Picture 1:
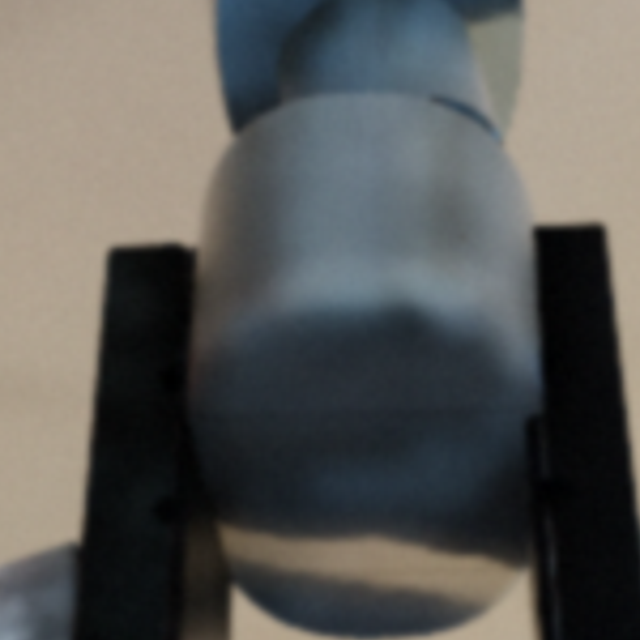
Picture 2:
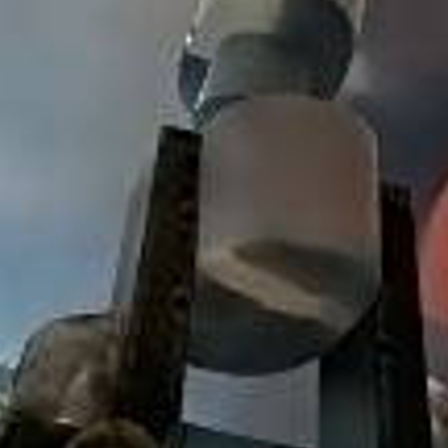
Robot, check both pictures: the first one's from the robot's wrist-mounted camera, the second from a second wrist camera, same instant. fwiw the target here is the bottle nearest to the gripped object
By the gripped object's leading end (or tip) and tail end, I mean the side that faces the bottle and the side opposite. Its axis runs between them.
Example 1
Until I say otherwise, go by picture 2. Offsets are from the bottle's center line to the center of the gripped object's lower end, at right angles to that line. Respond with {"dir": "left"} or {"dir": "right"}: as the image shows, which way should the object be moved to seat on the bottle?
{"dir": "left"}

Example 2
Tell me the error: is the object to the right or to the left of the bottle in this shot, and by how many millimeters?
To the right, 5.2 millimeters

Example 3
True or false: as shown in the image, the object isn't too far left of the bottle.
True

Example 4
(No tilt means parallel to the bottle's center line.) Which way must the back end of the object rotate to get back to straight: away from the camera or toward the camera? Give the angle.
Toward the camera, 5°

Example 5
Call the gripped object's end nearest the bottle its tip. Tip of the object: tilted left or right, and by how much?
Left by 10°

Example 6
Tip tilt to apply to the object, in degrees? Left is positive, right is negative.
-10°

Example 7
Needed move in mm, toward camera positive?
-3.5 mm
